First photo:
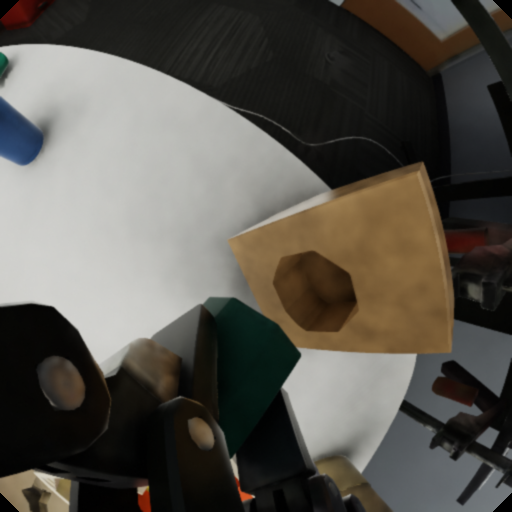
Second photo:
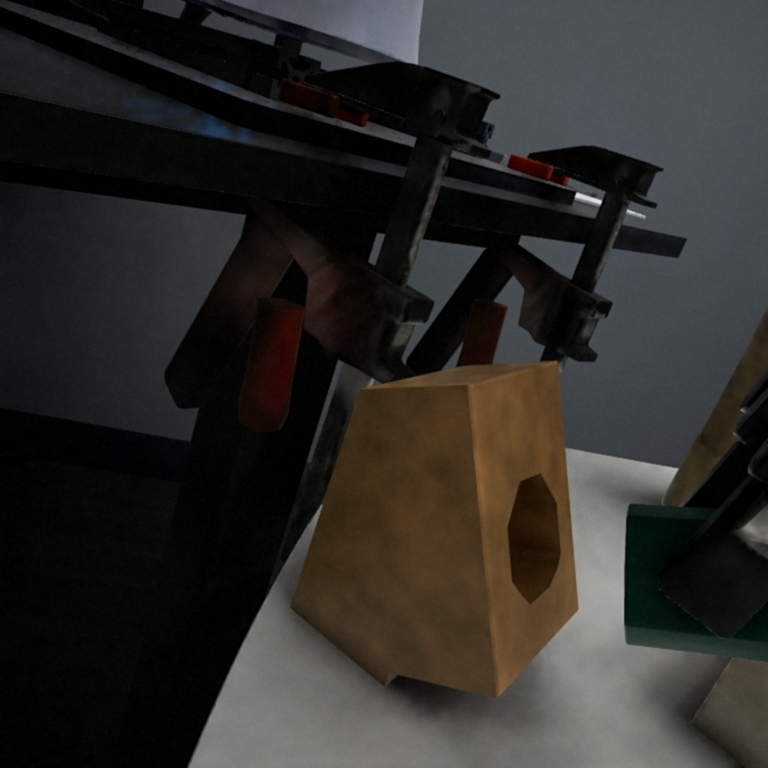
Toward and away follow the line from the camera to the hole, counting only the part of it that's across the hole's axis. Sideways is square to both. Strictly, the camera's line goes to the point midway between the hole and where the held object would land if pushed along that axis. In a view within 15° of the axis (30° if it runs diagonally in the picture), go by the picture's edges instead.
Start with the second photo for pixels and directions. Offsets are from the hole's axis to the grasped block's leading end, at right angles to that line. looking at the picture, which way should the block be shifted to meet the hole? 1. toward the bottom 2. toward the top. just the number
2

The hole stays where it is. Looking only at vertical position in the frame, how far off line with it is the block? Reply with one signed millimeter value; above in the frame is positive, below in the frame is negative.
-7.6 mm

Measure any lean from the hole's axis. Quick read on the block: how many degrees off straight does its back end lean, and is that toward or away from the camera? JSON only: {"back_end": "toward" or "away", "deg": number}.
{"back_end": "away", "deg": 14}

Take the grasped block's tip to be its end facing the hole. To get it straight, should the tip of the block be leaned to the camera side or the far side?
Lean it 14° to the far side.

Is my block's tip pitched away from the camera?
No.
